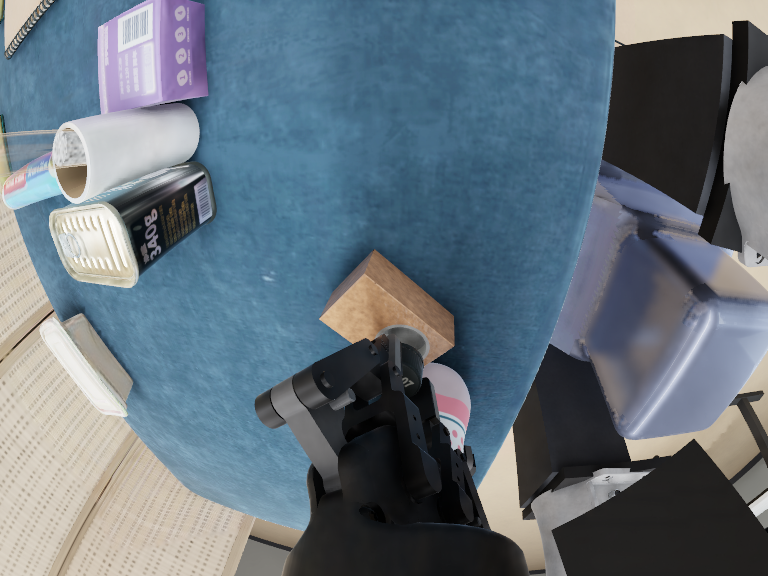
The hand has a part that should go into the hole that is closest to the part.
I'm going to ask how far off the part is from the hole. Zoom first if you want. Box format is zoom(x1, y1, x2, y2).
zoom(350, 280, 450, 380)
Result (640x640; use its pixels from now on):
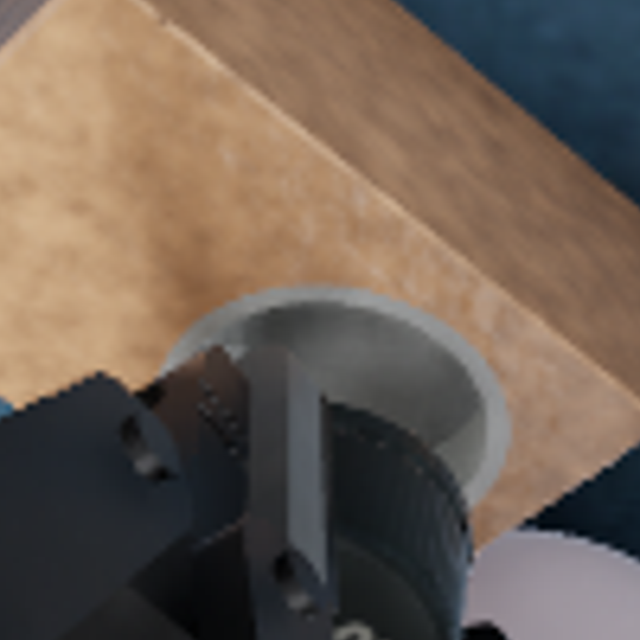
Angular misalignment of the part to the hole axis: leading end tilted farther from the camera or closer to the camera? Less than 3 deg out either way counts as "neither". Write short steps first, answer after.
If it were straight, the part would be seen about 46° from end-on
It's seen about 37° from end-on
Its back end leans 46 - 37 = 9° closer to the camera, so its leading end points farther from the camera
So: farther
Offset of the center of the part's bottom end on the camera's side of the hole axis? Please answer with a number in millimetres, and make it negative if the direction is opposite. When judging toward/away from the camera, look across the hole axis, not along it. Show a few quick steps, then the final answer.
Leading end at (313,531), hole at (331,424)
Gap along the axis ≈ 20.2 mm
Pushed straight in, it lands at (336,394)
Its miss has a component of 30.5 px closer to the camera
Scale that way ≈ 7.01 px/mm
Offset = 30.5 / 7.01 = 4.4 mm
So: 4.4
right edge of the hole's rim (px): (486,448)
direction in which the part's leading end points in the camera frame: [0.15, -0.41, 0.90]
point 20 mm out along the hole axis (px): (307,560)
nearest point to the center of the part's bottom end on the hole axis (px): (307,561)
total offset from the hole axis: 4.4 mm
